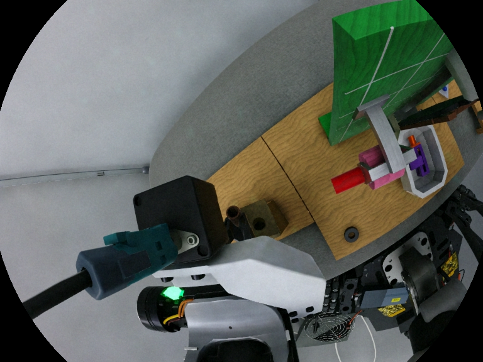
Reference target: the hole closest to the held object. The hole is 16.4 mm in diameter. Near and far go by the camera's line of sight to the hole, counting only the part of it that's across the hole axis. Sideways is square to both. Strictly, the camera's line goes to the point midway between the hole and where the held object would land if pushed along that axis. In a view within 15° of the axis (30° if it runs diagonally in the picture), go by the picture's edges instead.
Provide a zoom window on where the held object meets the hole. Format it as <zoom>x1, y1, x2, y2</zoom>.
<zoom>190, 170, 290, 270</zoom>
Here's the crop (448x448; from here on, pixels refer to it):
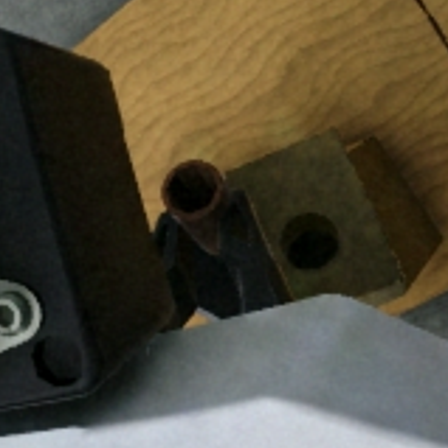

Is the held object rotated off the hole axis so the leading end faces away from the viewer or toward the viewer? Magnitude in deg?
Toward, 3°

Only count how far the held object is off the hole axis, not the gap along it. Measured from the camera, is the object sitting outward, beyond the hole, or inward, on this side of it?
Outward

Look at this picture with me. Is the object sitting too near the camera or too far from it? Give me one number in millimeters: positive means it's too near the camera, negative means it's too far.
-10.6 mm
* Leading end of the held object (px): (223, 229)
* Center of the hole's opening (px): (309, 241)
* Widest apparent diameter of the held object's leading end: 56 px
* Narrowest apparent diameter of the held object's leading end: 51 px
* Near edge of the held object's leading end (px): (235, 252)
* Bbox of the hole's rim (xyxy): [279, 213, 339, 269]
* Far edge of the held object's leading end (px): (211, 206)
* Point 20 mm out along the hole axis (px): (301, 220)
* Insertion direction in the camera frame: [0.19, 0.49, 0.85]
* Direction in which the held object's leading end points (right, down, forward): [0.24, 0.52, 0.82]

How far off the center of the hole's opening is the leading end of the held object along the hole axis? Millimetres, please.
Hard to tell at this size: about 1 to 23 mm. A closer look would settle it.
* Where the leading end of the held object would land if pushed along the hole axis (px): (232, 241)
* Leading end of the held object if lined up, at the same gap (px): (305, 228)
